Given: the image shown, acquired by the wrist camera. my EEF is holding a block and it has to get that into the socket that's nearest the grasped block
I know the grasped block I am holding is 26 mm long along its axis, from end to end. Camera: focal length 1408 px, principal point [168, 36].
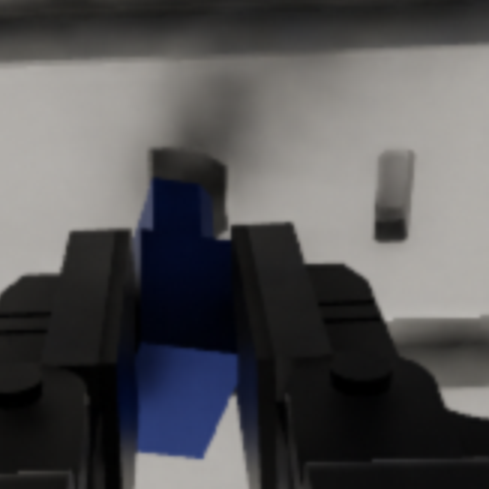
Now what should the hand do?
Tilt the block's tail end 4 degrees to the near side, pivoting on its leading end. Move the block 2.5 mm right and 3.1 mm to the far side. Then slide it straight in.
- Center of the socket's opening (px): [188, 200]
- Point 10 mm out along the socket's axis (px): [189, 256]
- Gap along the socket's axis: 7.6 mm
